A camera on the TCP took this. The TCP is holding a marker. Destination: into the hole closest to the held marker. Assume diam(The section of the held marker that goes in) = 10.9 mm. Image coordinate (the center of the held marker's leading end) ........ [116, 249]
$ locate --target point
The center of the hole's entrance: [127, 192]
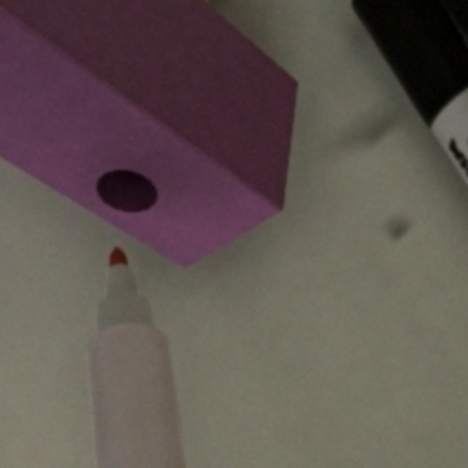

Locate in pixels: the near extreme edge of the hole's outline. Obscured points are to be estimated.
[130, 170]
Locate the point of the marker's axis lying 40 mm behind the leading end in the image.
[136, 429]
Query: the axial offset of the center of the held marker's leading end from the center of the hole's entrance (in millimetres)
13.1 mm
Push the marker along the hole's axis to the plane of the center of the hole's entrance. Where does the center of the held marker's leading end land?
[126, 189]
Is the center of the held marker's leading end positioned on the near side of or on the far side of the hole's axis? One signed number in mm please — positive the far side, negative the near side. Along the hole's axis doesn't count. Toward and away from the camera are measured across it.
-0.7
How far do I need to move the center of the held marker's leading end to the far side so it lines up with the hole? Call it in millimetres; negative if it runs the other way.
0.7
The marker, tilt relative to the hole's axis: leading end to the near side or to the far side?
far side
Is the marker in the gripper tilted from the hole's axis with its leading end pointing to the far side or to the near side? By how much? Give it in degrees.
far side, 11°
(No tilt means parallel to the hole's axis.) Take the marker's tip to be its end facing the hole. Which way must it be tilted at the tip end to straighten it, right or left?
right
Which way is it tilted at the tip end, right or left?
left
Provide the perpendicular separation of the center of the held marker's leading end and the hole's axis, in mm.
0.7 mm
